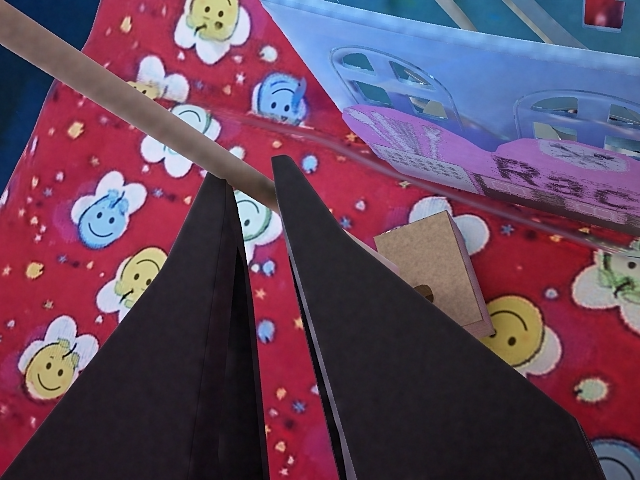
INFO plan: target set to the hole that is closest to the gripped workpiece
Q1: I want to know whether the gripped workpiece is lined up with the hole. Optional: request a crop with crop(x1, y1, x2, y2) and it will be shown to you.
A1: crop(350, 240, 450, 340)
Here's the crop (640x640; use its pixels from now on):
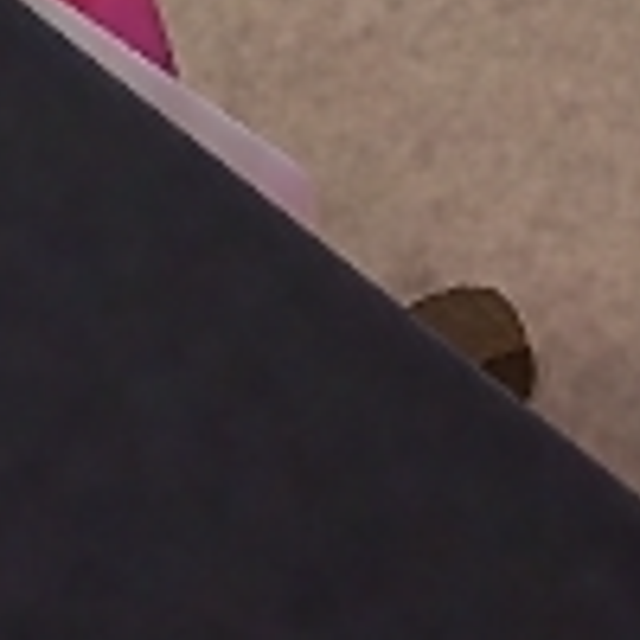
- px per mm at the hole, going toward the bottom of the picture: 18.3
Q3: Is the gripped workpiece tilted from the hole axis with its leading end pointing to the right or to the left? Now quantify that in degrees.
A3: Can't tell exactly from this view: somewhere between 18 degrees left and 36 degrees right. A closer look or another angle would help.
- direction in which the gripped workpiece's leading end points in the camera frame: [0.35, 0.21, 0.91]
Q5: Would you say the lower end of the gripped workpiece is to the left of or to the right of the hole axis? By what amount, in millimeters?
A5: left, 3 mm
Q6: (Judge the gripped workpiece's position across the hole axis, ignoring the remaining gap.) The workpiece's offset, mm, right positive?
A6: -3 mm
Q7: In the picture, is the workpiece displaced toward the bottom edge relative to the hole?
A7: No
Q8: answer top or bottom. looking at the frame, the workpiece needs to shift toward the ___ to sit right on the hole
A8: bottom
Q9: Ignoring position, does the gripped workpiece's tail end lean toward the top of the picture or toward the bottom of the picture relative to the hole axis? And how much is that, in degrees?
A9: Unclear from this view: somewhere between 13 degrees up and 41 degrees down. I'd look again from closer, or from another side.
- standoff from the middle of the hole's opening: 24 mm
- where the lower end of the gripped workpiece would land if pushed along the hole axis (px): [394, 316]
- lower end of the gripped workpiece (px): [271, 209]
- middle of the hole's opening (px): [456, 363]
